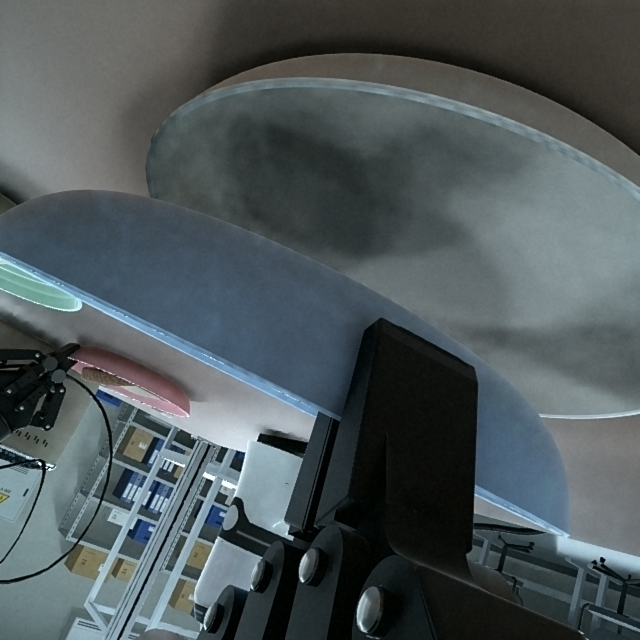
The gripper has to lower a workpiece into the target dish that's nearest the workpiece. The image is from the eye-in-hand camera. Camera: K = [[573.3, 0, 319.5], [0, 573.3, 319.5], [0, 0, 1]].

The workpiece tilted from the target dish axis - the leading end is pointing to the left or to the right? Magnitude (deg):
right, 3°

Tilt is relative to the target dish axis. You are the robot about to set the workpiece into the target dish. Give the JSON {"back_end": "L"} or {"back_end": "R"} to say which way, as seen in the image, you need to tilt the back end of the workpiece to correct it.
{"back_end": "R"}

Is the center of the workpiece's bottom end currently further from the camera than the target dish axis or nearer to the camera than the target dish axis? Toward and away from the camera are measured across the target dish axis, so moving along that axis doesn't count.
nearer

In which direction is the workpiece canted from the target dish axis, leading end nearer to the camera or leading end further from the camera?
nearer
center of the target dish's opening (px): [400, 301]
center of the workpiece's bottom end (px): [309, 314]
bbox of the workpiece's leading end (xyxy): [102, 188, 526, 410]
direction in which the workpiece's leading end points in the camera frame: [0.44, -0.88, 0.16]
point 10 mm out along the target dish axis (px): [391, 325]
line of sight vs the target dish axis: 66°
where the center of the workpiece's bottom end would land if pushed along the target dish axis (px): [329, 270]
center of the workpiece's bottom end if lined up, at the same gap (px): [383, 346]
